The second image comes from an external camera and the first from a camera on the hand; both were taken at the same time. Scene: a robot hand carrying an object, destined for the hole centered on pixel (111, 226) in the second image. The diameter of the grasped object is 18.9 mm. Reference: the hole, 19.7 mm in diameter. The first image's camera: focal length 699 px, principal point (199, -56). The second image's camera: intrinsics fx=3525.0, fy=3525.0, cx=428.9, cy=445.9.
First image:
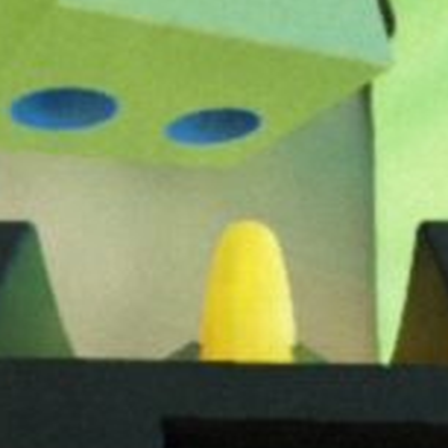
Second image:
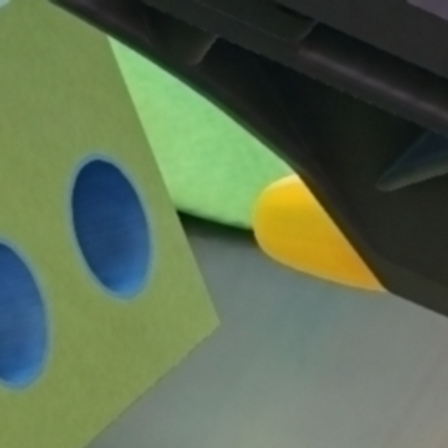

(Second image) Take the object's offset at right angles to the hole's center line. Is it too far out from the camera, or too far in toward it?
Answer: Too far out from the camera, 11.6 mm.
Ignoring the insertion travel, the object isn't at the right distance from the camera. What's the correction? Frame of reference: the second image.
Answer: Bring it closer to the camera.
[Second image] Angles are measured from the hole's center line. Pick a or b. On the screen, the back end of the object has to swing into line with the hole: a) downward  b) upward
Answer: b
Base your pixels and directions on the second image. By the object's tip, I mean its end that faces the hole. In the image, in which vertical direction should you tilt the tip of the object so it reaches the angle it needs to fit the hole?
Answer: Down
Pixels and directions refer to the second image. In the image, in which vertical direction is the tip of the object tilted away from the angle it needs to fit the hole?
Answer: Up
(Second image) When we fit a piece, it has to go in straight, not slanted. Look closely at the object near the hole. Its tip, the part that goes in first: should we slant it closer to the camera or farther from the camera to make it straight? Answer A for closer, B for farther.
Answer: B
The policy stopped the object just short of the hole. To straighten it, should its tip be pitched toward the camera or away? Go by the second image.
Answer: Its tip should be pitched away from the camera.
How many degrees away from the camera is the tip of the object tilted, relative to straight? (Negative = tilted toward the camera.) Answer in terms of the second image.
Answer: -4.4°
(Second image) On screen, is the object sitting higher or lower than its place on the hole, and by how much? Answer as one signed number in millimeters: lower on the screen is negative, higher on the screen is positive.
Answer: -4.1 mm
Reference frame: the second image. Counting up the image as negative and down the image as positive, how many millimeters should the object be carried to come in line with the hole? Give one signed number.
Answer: -4.1 mm
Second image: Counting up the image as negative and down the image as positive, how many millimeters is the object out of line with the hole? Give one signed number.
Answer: +4.1 mm
